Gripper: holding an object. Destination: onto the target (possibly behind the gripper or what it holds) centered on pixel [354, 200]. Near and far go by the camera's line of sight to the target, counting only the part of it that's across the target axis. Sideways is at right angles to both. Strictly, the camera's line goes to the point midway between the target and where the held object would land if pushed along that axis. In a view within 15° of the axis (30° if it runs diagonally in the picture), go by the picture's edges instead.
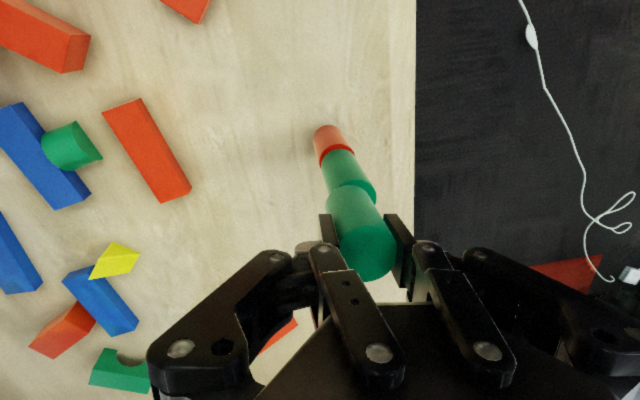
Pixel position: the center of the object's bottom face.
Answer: (348, 207)
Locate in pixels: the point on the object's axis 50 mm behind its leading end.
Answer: (362, 245)
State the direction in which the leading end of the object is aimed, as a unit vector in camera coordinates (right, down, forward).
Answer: [-0.06, -0.35, 0.93]
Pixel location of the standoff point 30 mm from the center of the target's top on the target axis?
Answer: (365, 225)
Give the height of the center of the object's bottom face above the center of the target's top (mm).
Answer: 3.9 mm
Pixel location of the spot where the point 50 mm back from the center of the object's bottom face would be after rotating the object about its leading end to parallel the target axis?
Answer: (366, 255)
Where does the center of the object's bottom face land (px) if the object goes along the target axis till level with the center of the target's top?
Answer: (346, 204)
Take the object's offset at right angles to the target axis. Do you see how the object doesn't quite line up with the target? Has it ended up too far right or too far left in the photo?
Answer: It's ended up too far left.
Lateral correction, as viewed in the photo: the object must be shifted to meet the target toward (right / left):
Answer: Right
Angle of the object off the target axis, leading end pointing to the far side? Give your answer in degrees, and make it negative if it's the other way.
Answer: 7
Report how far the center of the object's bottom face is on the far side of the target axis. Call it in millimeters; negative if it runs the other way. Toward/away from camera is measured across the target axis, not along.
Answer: 0.3
